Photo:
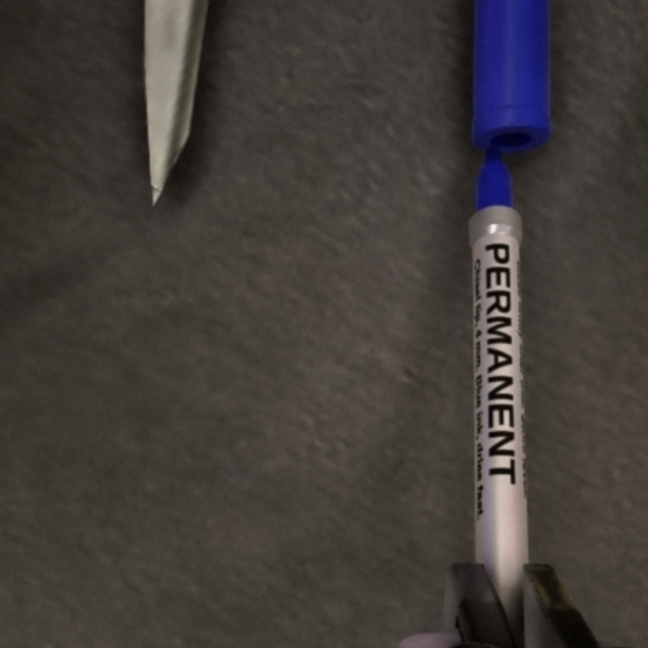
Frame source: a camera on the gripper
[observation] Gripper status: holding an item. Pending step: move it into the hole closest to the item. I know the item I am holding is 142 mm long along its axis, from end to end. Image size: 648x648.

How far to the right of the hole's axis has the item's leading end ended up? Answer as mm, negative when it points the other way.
-4.3
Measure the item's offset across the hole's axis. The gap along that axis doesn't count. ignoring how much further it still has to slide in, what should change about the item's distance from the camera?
make it farther
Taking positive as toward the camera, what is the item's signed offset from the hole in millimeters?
+4.0 mm
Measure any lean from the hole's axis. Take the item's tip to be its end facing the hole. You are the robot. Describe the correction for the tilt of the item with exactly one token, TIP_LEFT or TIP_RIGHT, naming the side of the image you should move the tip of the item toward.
TIP_RIGHT
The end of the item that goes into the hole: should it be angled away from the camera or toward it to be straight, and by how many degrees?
Toward the camera, 24°
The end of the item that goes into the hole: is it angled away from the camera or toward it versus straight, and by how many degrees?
Away from the camera, 24°
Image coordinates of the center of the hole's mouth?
(511, 140)
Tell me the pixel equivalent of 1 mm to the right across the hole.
4.2
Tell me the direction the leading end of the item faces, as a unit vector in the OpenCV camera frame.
[0.04, -0.95, 0.32]
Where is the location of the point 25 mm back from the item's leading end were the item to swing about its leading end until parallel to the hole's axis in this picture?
(492, 250)
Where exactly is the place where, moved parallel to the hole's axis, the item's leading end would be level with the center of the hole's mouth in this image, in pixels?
(493, 135)
